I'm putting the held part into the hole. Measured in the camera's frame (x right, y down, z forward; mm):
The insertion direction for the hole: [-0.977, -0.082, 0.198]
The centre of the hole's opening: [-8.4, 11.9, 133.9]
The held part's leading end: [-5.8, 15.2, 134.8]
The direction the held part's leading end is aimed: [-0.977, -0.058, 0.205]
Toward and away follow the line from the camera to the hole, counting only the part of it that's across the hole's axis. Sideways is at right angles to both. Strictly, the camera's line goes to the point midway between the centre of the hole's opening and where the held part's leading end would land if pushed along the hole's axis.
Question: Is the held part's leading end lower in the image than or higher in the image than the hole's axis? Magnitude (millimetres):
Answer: Lower, 2.9 mm

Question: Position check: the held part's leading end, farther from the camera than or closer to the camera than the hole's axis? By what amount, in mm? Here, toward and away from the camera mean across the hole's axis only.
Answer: Farther, 1.8 mm

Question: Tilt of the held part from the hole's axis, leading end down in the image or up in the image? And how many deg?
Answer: Down, 1°

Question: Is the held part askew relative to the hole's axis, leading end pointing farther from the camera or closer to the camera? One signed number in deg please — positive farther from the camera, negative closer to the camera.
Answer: 1
